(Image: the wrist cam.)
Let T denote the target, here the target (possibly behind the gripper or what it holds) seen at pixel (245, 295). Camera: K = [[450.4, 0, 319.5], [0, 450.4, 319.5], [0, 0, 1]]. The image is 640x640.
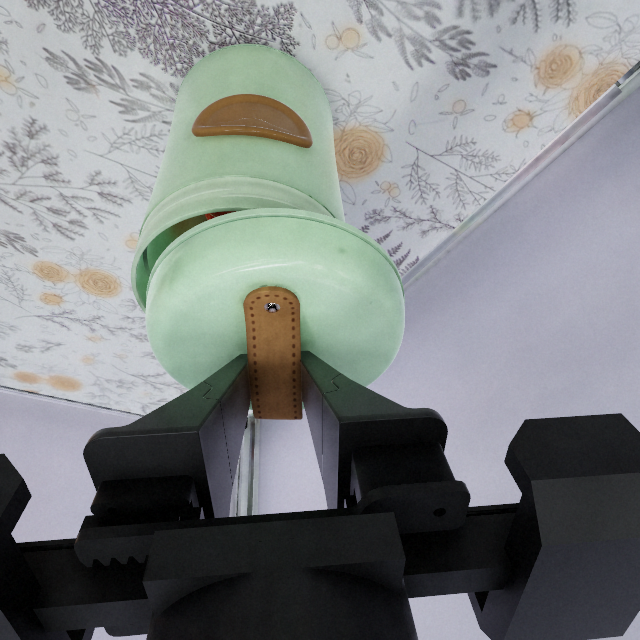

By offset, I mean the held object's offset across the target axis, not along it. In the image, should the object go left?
Yes

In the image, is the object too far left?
No

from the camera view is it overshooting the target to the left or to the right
to the right

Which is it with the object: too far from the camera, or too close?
Too close to the camera, 8.1 mm.

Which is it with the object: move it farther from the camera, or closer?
Move it farther from the camera, 8.1 mm.
